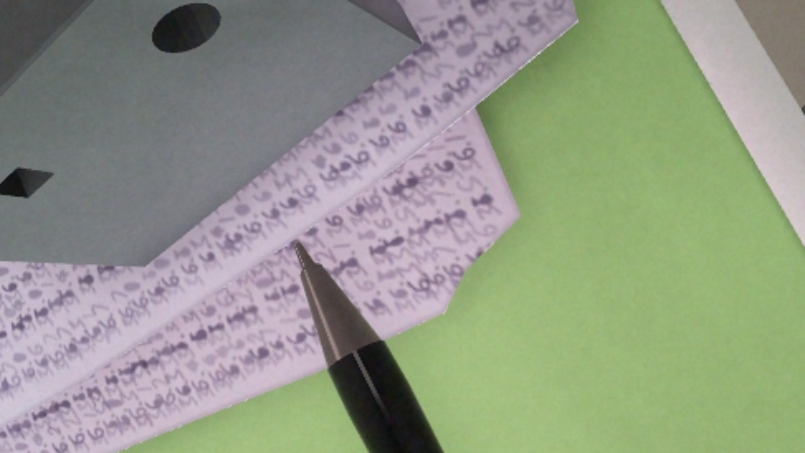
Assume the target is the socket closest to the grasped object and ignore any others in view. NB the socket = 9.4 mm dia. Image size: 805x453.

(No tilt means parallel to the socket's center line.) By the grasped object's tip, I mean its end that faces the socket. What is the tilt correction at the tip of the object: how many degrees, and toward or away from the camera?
2.5° away from the camera
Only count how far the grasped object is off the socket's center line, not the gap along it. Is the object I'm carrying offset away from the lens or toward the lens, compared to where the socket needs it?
It's offset away from the lens.
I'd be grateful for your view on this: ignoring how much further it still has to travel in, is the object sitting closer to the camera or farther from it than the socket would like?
farther
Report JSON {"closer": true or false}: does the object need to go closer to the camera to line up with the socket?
{"closer": true}
